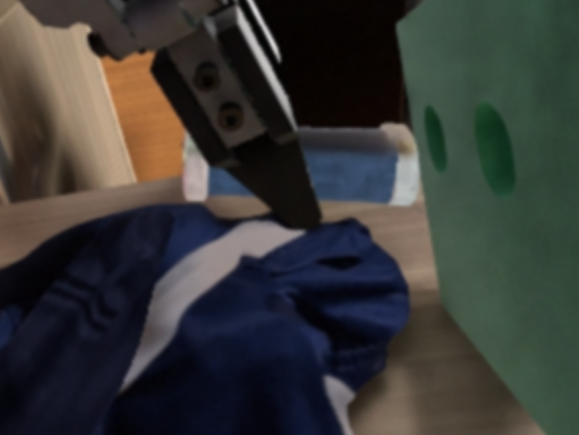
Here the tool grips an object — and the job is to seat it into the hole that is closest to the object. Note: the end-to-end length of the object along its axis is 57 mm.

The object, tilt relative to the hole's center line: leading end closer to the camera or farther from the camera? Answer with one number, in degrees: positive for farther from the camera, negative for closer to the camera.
+5
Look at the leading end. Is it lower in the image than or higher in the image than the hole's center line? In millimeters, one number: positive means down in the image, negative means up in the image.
+1.6
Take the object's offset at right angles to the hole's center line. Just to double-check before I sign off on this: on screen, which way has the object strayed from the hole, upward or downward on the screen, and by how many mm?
Downward, 1.6 mm
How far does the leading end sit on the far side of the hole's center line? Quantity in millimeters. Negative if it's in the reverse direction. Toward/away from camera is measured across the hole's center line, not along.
+1.9
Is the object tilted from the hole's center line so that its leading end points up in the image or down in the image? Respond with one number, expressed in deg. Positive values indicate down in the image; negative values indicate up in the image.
+6
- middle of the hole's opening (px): (493,149)
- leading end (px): (407,164)
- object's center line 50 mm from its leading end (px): (211,162)
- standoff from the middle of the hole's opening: 19.2 mm
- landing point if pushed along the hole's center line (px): (491,156)
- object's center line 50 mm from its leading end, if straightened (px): (214,182)
